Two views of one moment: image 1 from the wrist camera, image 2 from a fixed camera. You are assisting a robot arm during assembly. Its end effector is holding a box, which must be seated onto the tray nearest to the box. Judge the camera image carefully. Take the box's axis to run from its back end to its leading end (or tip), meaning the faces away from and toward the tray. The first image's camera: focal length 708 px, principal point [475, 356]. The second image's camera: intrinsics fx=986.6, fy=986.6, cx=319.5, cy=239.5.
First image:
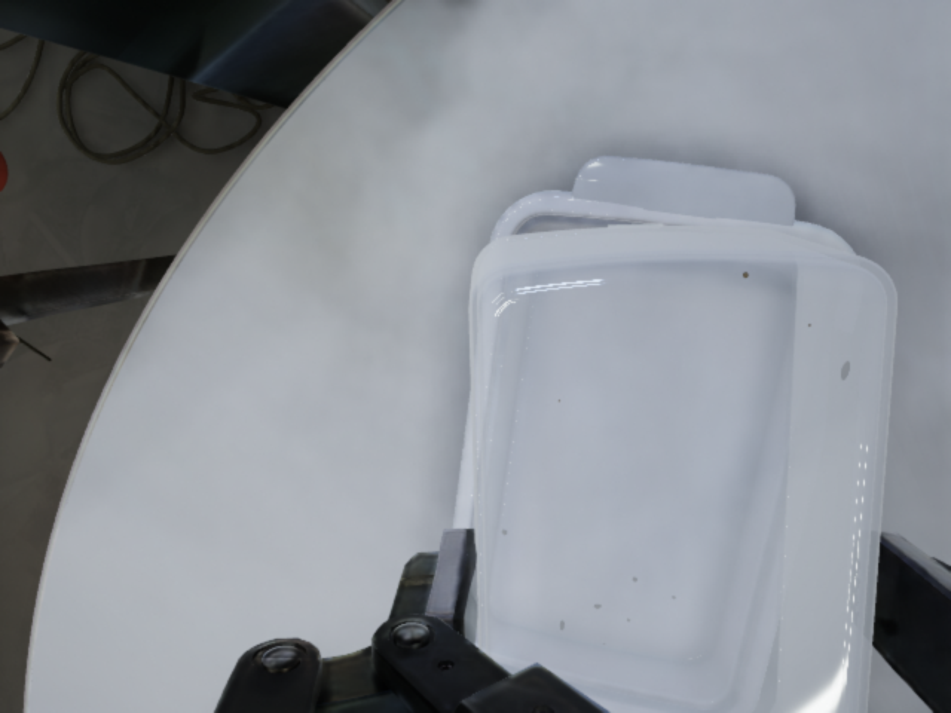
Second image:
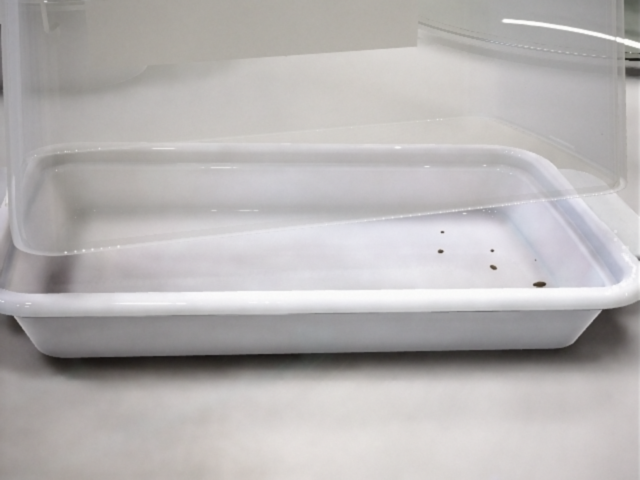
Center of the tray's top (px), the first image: [628, 481]
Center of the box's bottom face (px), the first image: [631, 493]
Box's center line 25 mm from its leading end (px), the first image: [645, 530]
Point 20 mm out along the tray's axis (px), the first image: [629, 510]
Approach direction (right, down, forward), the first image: [0.19, -0.21, 0.96]
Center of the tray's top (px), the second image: [305, 207]
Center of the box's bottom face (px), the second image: [305, 172]
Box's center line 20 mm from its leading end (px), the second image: [302, 96]
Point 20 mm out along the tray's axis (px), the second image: [308, 135]
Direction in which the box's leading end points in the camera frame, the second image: [0.02, 0.94, 0.34]
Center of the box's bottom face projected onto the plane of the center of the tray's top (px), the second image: [303, 206]
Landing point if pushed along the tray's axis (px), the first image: [631, 481]
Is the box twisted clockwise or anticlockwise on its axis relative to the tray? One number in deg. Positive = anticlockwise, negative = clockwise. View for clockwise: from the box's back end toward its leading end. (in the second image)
9
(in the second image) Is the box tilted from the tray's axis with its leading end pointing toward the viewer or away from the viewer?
Toward
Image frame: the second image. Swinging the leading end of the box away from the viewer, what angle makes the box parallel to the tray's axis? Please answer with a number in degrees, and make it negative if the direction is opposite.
6
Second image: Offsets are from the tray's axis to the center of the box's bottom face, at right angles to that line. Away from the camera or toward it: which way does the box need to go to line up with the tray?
toward
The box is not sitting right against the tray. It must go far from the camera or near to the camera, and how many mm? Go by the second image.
Near to the camera, by 0.7 mm.
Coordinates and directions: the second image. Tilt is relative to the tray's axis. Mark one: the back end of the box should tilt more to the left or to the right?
right
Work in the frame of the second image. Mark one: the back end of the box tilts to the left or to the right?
left
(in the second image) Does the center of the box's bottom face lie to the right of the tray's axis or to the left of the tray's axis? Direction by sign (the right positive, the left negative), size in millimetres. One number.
-0.4
